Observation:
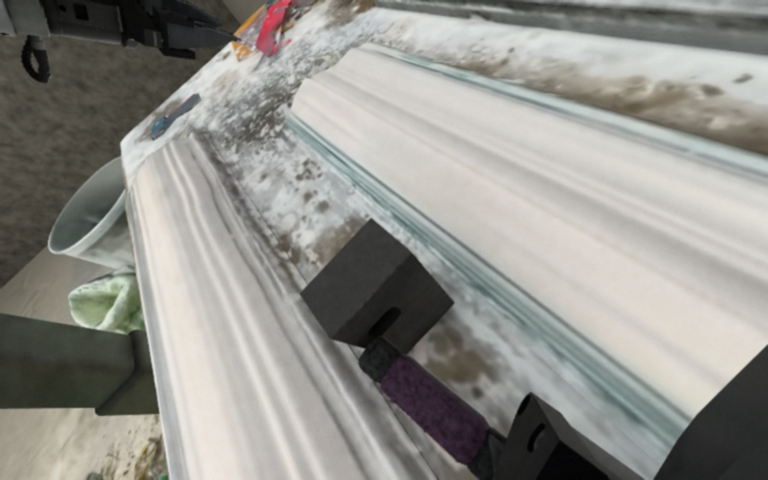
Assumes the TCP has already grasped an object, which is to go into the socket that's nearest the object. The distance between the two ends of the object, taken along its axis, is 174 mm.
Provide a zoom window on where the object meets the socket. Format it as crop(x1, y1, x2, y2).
crop(300, 250, 530, 480)
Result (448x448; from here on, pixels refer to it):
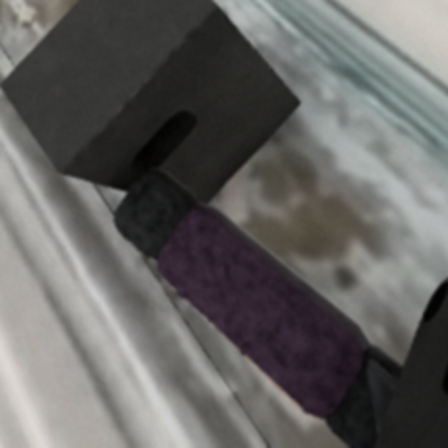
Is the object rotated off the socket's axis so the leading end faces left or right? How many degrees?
10 degrees left
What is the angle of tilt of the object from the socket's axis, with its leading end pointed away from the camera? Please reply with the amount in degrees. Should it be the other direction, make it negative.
-8
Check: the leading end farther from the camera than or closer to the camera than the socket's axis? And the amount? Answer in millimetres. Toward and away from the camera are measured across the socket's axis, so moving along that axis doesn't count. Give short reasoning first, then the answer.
Leading end at x=131, y=191, socket at x=164, y=143
Gap along the axis ≈ 2.3 mm
Pushed straight in, it lands at x=126, y=184
Its miss has a component of 5.0 px farther from the camera
Scale that way ≈ 1.7 px/mm
Offset = 5.0 / 1.7 = 2.9 mm
Answer: 2.9 mm farther
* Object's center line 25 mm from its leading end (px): x=210, y=260
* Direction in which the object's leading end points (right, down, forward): [-0.76, -0.49, 0.44]
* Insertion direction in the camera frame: [-0.60, -0.53, 0.59]
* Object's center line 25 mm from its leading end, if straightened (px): x=194, y=274
